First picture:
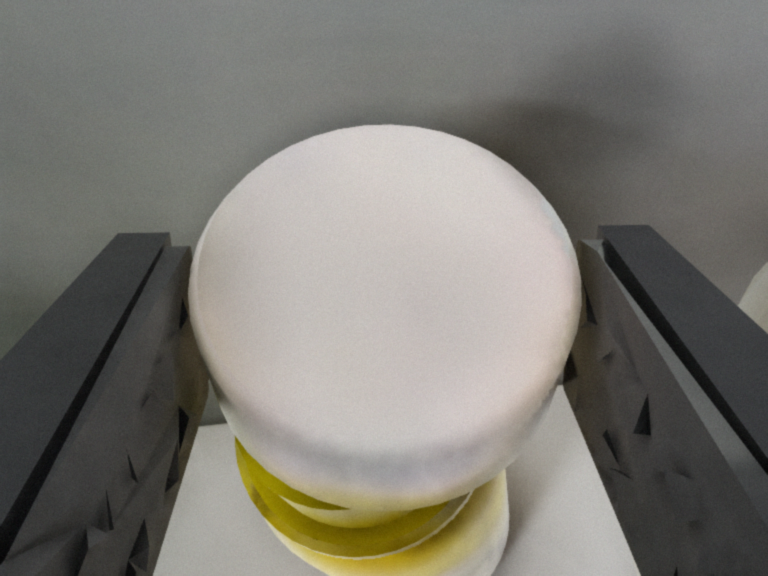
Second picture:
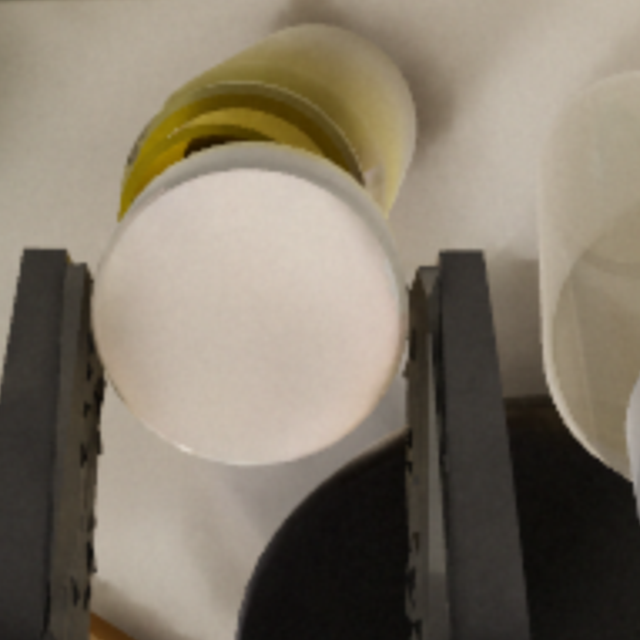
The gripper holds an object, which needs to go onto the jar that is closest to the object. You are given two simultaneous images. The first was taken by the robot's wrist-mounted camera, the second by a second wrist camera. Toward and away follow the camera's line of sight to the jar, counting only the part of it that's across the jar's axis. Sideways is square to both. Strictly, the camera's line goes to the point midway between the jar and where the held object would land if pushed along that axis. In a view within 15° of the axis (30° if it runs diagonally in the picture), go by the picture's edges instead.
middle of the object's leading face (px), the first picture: (384, 346)
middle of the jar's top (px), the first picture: (341, 392)
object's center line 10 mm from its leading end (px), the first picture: (384, 289)
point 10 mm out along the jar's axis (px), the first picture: (321, 360)
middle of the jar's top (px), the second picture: (221, 230)
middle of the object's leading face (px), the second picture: (255, 287)
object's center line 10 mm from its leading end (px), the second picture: (250, 310)
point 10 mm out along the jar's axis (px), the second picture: (201, 253)
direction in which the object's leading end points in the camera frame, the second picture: [0.07, -0.02, 1.00]
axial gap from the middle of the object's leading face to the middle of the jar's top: 16.1 mm
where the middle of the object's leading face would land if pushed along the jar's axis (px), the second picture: (283, 246)
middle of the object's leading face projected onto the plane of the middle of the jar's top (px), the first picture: (407, 402)
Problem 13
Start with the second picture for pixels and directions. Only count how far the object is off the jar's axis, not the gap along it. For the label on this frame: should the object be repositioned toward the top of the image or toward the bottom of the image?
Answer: Top
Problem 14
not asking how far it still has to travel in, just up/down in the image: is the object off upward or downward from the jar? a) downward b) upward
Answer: a
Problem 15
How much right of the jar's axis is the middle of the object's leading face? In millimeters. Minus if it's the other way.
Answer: 7.4
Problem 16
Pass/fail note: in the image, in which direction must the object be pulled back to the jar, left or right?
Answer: Left
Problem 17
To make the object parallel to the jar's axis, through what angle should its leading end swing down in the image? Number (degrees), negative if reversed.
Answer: -5
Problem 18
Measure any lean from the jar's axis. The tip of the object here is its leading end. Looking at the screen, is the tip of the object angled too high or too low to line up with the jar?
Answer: Too low
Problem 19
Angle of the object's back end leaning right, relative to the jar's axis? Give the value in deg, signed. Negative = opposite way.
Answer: 9
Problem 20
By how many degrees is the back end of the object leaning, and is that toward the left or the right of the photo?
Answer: 9°, toward the right.
